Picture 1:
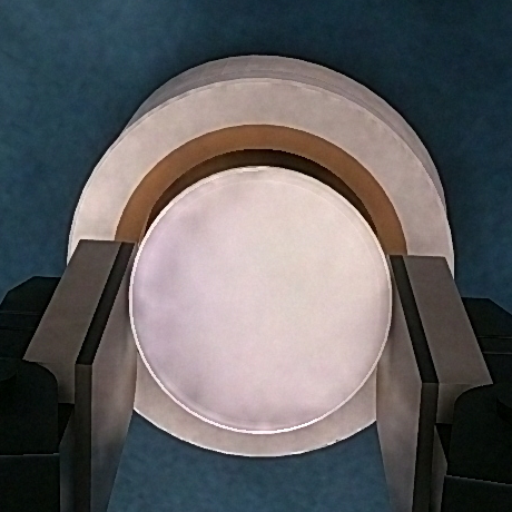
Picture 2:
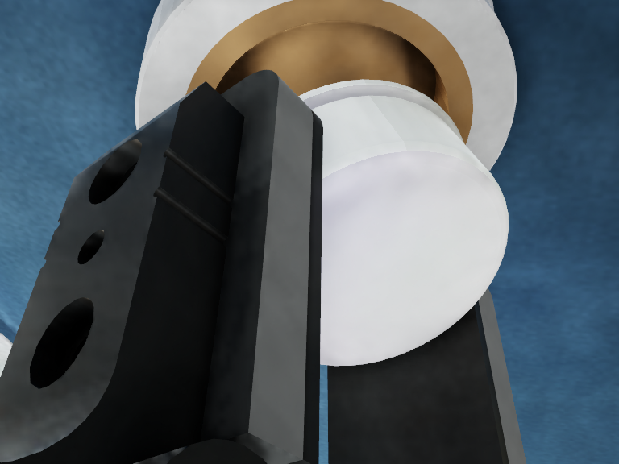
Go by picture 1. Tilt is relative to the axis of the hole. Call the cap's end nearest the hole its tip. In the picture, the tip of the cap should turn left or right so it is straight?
right
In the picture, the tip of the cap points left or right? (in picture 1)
left
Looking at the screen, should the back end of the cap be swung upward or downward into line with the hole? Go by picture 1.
downward
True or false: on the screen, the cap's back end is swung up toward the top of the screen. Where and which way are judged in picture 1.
True
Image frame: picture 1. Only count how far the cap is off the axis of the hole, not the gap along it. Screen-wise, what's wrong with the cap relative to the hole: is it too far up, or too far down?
It's too far up on the screen.
